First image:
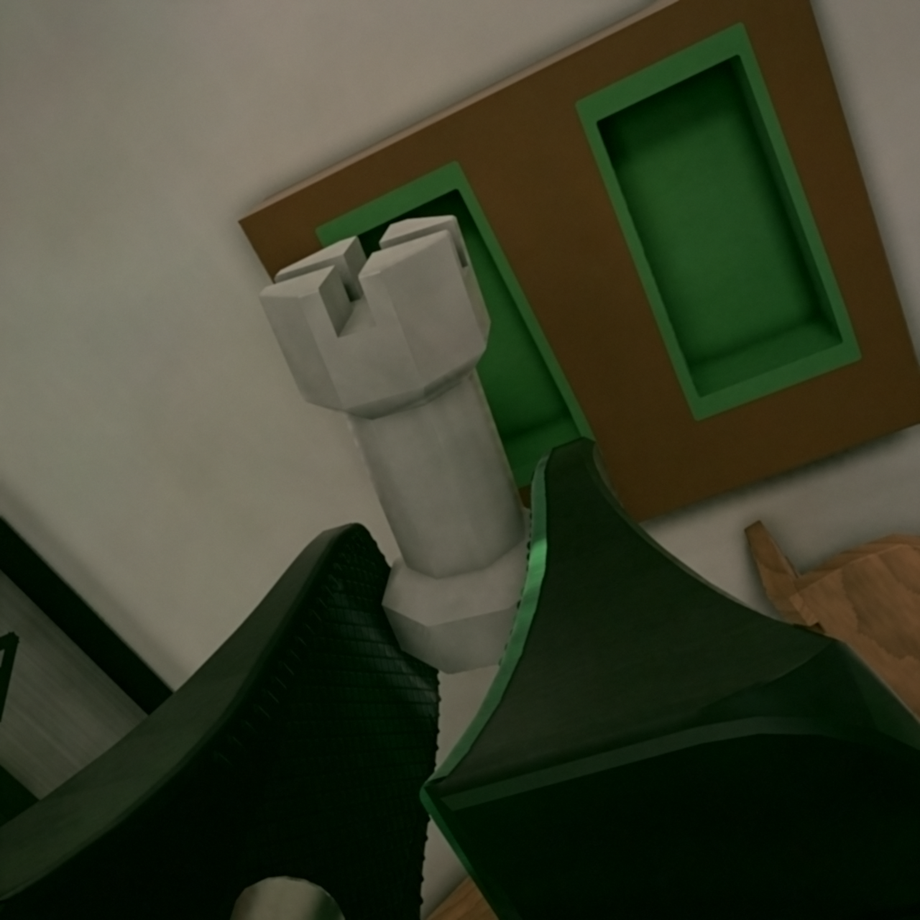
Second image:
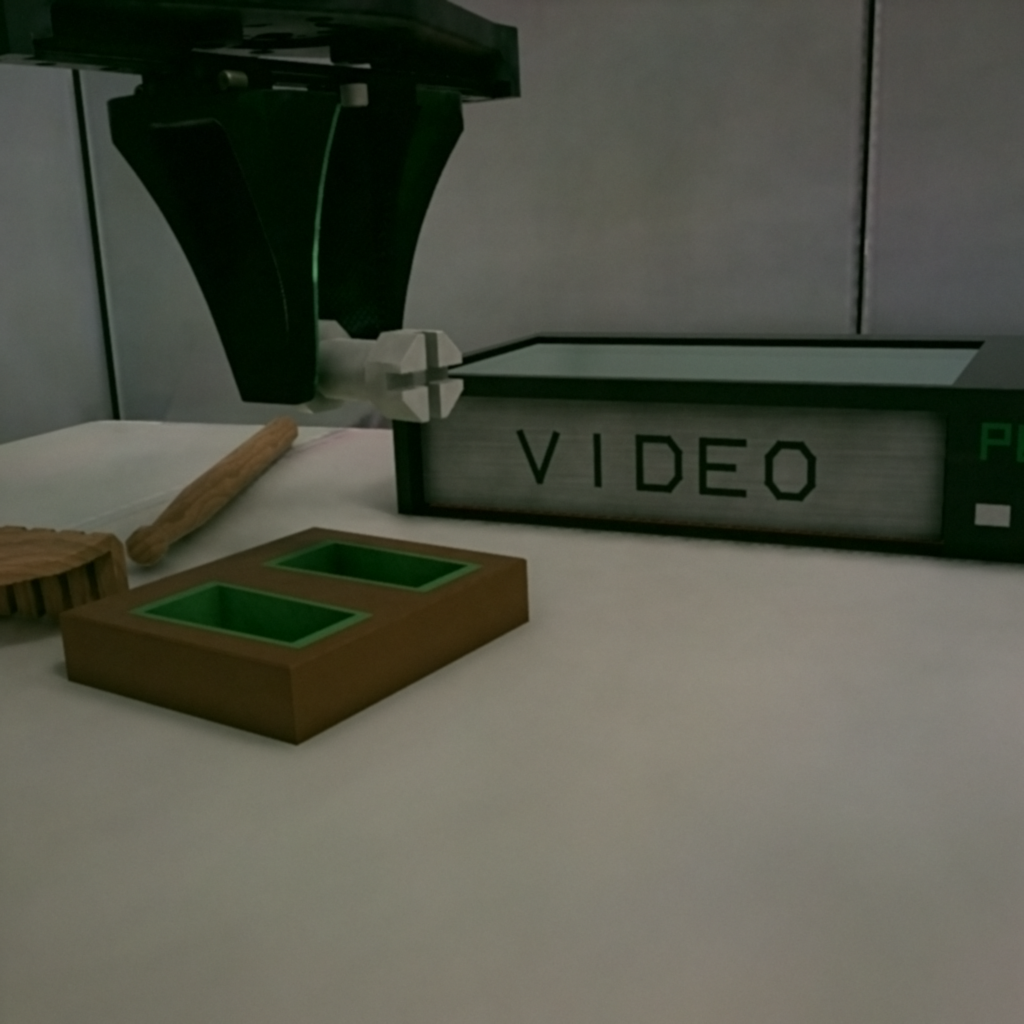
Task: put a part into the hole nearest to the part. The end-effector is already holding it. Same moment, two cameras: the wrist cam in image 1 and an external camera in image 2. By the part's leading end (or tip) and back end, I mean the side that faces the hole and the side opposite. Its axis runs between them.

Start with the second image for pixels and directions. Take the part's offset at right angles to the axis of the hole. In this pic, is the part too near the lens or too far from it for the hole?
Too near

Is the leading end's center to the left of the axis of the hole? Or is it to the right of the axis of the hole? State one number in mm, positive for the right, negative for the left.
2.1

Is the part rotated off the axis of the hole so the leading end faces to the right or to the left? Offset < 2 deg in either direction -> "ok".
ok

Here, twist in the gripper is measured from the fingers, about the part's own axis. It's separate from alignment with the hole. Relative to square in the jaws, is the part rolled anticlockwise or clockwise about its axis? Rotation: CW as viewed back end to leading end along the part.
clockwise

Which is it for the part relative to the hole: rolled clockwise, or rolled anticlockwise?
clockwise

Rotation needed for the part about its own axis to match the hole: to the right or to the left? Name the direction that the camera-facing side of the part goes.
right
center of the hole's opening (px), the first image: [461, 349]
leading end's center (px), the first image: [441, 406]
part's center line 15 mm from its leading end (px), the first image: [427, 463]
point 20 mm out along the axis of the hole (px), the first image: [449, 399]
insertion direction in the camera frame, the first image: [0.09, -0.45, 0.89]
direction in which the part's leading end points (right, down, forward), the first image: [0.09, -0.45, 0.89]
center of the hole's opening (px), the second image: [371, 564]
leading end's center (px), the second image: [369, 416]
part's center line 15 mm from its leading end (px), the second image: [365, 354]
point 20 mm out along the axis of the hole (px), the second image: [366, 488]
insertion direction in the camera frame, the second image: [0.04, 0.97, 0.24]
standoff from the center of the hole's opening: 39.6 mm
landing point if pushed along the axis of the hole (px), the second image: [380, 572]
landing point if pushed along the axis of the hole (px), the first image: [467, 303]
